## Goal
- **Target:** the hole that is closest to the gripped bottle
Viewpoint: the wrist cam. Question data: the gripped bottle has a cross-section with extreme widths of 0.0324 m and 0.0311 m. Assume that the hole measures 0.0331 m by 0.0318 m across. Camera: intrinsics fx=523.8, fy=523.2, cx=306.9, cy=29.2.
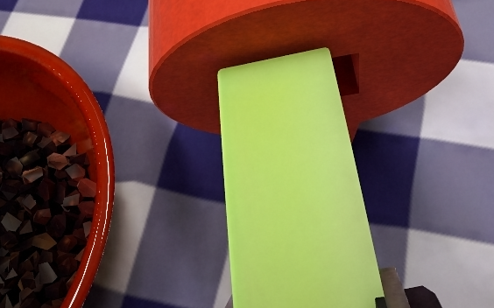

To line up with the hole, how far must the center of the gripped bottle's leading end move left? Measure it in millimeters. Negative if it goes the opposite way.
-8.8
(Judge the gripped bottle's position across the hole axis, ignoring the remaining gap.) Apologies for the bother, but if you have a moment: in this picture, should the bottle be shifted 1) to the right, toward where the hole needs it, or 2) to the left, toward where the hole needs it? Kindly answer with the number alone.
1
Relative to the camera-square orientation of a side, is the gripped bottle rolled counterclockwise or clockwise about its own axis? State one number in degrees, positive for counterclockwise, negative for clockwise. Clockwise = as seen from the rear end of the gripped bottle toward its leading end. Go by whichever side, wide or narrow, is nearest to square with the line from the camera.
+5
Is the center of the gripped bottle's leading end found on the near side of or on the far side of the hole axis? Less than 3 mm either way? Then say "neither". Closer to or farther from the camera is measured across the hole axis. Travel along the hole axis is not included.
near side
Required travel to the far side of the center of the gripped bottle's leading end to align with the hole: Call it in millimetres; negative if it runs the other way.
+12.5
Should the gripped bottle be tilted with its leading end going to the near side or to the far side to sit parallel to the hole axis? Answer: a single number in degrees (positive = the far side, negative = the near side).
-5
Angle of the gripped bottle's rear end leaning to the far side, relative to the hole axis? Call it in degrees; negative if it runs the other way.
-5
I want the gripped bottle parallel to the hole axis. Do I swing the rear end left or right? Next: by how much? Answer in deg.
left, 1°
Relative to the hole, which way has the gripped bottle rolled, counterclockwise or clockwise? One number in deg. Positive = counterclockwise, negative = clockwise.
0
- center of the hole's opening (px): (310, 83)
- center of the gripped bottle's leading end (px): (281, 80)
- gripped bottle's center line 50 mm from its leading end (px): (307, 251)
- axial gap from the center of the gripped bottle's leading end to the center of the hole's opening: 3.1 mm
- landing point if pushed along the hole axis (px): (280, 71)
